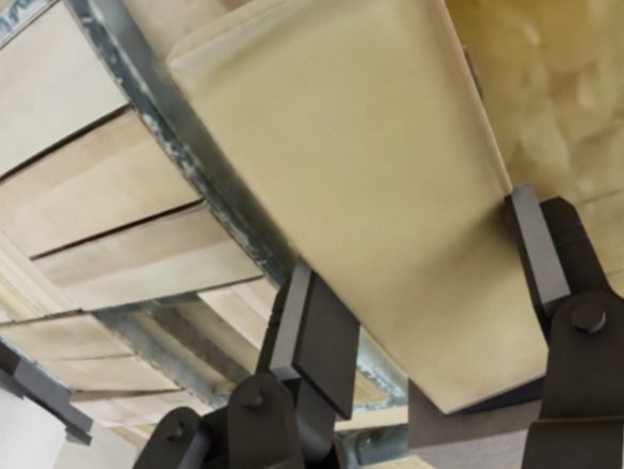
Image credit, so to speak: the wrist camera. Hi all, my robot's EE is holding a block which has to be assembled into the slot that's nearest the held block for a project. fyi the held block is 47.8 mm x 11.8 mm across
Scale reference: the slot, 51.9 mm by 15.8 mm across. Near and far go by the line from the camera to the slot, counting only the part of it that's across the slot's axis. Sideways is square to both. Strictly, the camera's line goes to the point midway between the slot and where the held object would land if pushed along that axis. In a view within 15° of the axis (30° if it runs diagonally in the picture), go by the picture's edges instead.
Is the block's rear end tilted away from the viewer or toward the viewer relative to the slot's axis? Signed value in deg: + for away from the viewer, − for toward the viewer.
-1
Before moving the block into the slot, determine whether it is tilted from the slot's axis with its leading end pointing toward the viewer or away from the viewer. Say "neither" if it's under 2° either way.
neither
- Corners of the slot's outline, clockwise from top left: (438, 381), (575, 349), (583, 388), (439, 419)
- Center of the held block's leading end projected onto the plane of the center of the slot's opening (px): (505, 381)
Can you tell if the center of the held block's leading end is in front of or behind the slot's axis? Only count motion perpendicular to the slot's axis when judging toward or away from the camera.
Behind
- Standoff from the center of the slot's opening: 3.1 mm
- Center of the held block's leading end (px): (502, 377)
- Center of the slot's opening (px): (507, 386)
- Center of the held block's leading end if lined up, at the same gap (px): (505, 383)
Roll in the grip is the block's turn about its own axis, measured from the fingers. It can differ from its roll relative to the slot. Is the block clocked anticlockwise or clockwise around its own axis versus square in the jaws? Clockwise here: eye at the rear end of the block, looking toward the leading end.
Anticlockwise
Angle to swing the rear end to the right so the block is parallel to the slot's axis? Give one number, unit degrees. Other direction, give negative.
-1
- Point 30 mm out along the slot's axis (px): (483, 350)
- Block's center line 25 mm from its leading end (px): (484, 347)
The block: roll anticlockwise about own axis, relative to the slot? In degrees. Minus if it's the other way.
12
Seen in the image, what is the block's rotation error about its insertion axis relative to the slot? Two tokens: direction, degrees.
anticlockwise 12
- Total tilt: 1°
